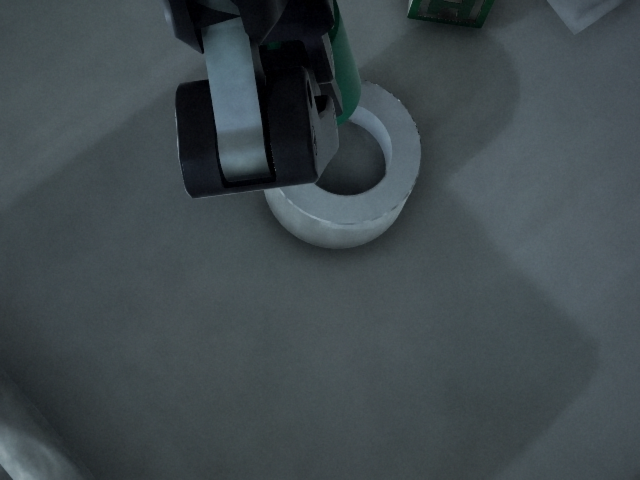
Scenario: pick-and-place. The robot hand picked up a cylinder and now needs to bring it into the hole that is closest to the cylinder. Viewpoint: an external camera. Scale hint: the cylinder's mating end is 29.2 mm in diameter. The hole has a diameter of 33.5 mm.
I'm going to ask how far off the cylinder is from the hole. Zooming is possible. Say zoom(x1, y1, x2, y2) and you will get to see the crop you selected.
zoom(150, 20, 450, 320)
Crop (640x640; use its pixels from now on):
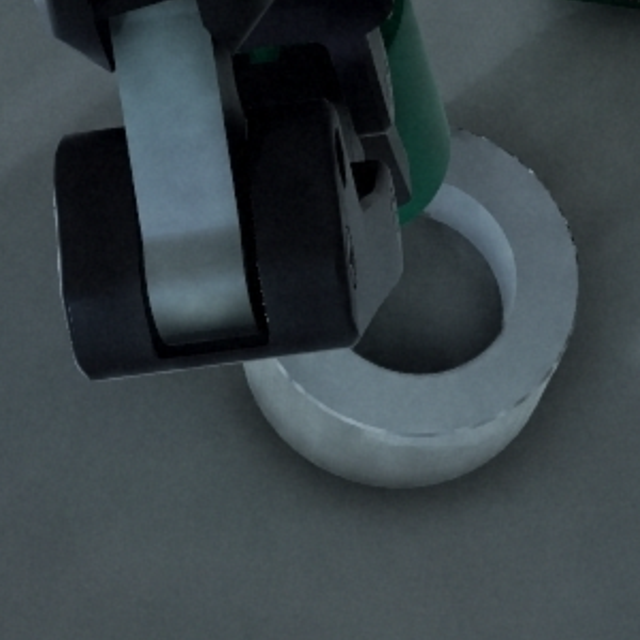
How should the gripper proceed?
Swing the cylinder's upper end 12 deg to the right and 6 deg away from the viewer, pivoting on its leading end. Move the cylinder 13.1 mm to the right and 9.6 mm toward the viewer. Then guide it straight in.
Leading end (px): (358, 148)
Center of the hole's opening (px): (414, 274)
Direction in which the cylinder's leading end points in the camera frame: [0.15, 0.20, 0.97]
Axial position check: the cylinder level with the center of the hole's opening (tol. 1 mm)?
No
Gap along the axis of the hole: 21.3 mm
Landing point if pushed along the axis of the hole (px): (348, 200)
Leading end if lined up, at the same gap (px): (428, 226)
